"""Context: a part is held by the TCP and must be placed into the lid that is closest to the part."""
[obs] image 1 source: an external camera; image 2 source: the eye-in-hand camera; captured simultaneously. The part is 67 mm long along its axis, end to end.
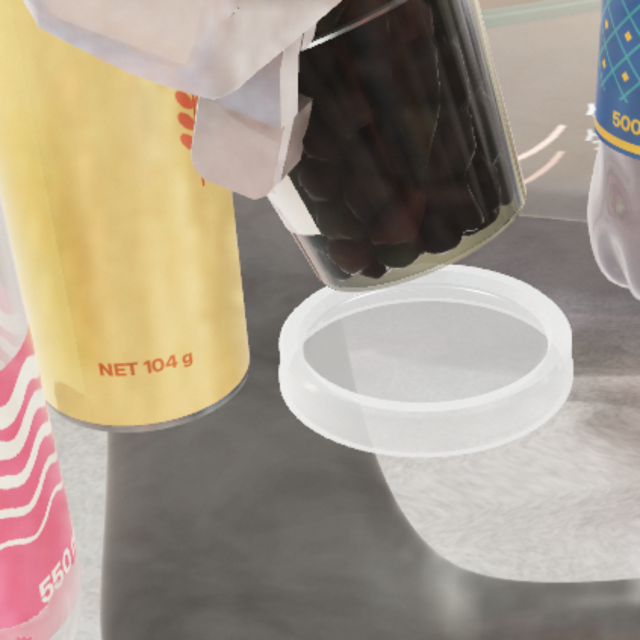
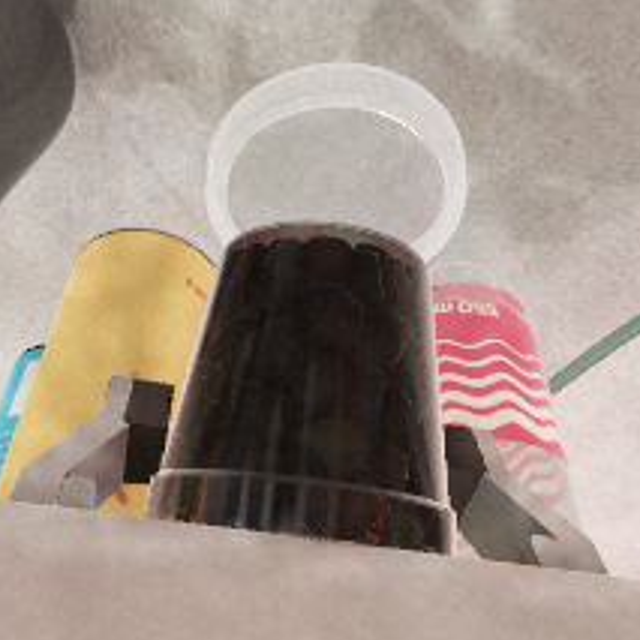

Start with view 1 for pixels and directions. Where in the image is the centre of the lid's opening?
(424,331)
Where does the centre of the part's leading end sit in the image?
(422,237)
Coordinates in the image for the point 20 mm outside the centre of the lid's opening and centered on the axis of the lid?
(423,256)
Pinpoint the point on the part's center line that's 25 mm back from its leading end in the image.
(380,137)
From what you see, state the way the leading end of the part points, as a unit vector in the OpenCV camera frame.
[0.39, 0.82, 0.42]
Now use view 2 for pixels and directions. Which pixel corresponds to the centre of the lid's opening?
(333,206)
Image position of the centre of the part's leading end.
(323,268)
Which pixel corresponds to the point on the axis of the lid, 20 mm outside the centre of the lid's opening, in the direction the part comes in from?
(334,257)
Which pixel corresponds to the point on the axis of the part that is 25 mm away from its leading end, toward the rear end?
(313,366)
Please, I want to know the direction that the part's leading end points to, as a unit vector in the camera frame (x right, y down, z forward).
[0.12, -0.93, 0.35]
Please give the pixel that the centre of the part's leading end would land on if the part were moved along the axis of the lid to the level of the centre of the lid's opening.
(323,207)
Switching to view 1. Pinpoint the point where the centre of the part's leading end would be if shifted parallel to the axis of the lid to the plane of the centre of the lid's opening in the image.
(424,325)
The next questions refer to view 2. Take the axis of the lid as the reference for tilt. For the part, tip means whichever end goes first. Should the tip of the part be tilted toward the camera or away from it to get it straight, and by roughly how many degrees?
Away from the camera, 21°
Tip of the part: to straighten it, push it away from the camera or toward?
Away
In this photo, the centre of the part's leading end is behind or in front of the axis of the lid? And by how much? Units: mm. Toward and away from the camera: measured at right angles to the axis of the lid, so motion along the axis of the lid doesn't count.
0.3 mm behind
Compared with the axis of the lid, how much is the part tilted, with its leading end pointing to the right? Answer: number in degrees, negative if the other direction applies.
5
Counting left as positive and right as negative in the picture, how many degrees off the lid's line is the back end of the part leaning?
5°
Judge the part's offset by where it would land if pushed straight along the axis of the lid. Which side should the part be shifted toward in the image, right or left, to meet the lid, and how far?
Right, 2.7 mm
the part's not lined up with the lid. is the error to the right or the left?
to the left
